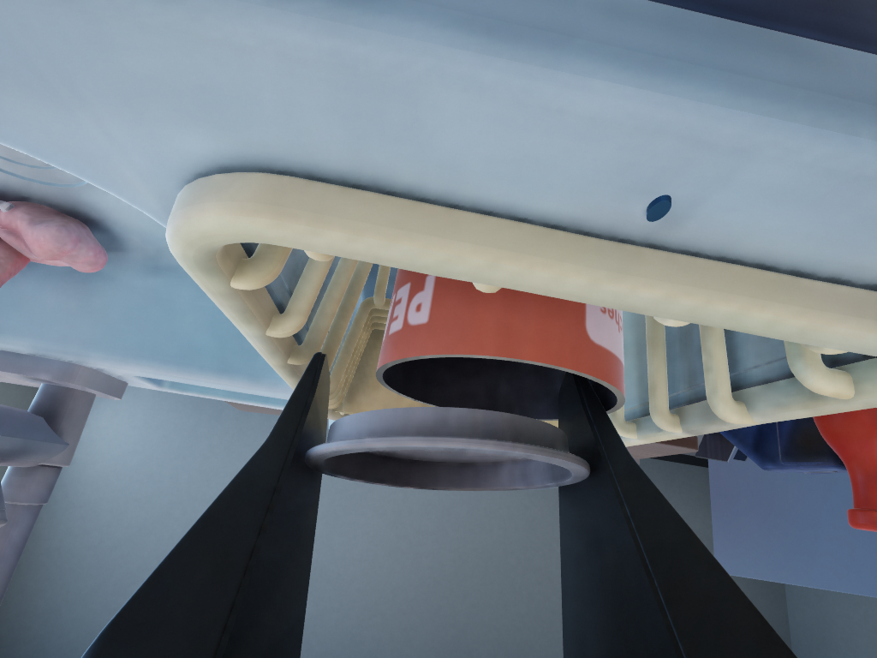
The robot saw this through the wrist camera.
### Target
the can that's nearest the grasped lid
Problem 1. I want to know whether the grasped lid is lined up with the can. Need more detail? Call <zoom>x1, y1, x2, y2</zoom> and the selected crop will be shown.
<zoom>190, 70, 730, 610</zoom>
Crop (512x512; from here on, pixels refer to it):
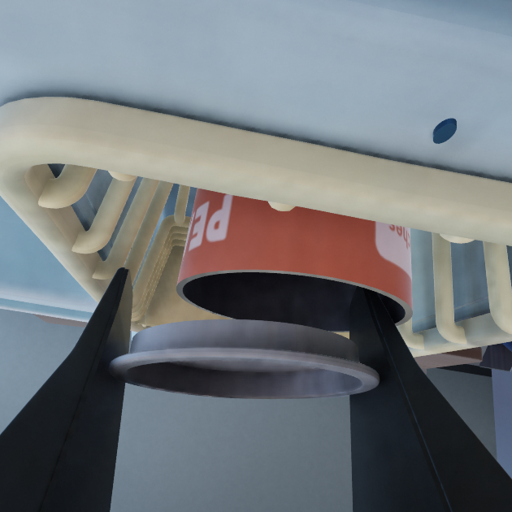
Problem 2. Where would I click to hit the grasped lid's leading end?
(244, 349)
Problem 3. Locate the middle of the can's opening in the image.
(289, 306)
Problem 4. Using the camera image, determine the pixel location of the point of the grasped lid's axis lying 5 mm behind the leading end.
(243, 369)
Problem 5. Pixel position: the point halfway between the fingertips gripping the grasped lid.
(248, 287)
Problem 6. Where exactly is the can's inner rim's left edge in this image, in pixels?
(183, 292)
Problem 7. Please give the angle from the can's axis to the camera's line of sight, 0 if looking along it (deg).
77
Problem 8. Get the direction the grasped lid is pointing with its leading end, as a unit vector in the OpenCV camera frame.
[0.04, -0.90, 0.44]
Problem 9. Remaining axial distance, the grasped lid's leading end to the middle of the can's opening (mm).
13 mm
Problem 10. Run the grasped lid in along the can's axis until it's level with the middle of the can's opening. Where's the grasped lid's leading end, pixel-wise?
(250, 300)
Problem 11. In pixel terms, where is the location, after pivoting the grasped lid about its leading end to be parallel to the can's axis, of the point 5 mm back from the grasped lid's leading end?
(241, 369)
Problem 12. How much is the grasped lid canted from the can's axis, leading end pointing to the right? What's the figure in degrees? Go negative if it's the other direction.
-6
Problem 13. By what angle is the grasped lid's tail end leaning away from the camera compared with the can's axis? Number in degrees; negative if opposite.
-5
